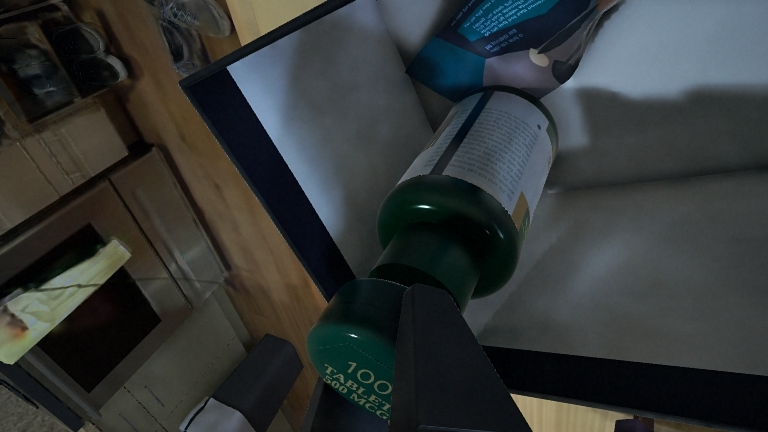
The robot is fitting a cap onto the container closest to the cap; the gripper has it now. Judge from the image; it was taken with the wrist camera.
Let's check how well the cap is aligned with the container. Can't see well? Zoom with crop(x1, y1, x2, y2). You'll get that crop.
crop(280, 182, 530, 432)
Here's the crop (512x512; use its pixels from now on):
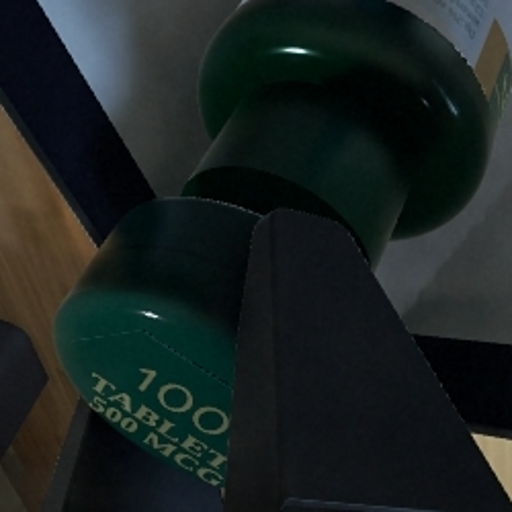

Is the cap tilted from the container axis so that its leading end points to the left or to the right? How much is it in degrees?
Left, 1°

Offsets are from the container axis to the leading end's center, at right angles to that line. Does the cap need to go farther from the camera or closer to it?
Farther from the camera, by 3.7 mm.

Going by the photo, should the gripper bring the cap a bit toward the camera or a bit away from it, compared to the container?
A bit away from the camera, 3.7 mm.
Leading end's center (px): [241, 297]
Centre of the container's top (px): [271, 242]
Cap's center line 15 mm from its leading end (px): [194, 391]
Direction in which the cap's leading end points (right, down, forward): [0.42, -0.61, 0.67]
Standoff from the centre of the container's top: 12.7 mm
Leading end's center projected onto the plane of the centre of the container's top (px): [277, 230]
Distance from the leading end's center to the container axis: 3.7 mm
